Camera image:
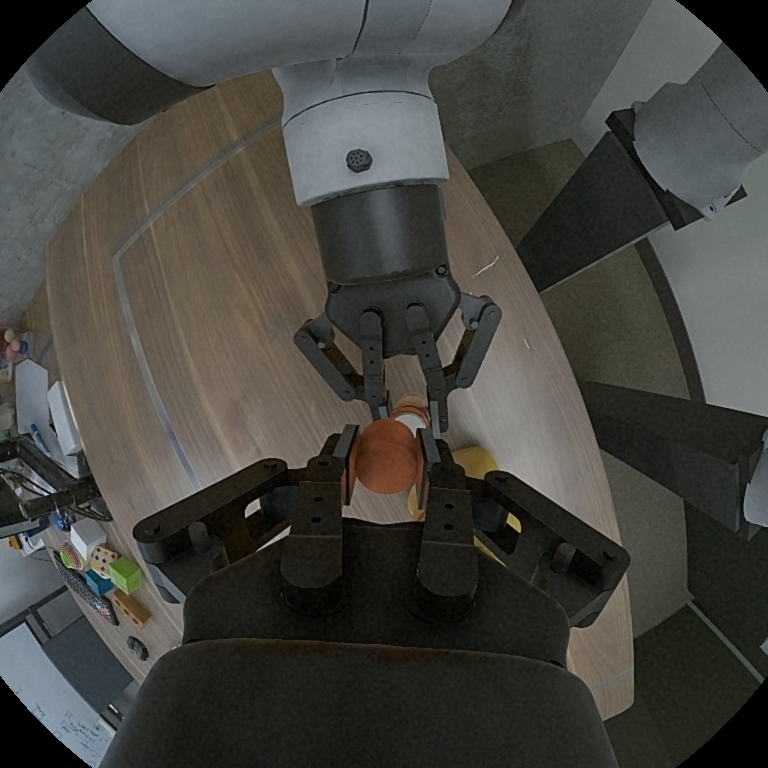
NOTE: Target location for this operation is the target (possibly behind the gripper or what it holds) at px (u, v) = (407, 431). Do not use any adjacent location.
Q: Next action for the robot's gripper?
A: Swing the grasped cap's tail end 6° left and 10° toward the top of the picture, pivoting on its leading end. Move the grasped cap 7.2 mm right and 2.1 mm toward the bottom of the picture. Then push it straight on.

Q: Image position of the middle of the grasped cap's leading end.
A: [387, 444]

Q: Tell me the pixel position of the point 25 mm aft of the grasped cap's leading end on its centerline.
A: [386, 469]

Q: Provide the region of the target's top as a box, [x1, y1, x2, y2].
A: [388, 413, 426, 450]

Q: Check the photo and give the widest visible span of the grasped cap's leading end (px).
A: 56 px

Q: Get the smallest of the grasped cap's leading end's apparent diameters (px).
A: 50 px

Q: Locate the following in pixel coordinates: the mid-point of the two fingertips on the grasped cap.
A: [387, 450]

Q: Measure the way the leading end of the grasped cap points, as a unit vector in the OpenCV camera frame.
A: [0.03, -0.26, 0.97]

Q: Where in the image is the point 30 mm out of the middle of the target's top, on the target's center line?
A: [403, 445]

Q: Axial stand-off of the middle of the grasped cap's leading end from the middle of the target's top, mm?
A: Can't tell exactly from nearly end-on: probably 31 to 52 mm. A look from the side would help.

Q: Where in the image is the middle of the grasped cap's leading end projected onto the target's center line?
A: [402, 449]

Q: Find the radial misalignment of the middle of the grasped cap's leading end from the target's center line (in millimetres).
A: 7.5 mm
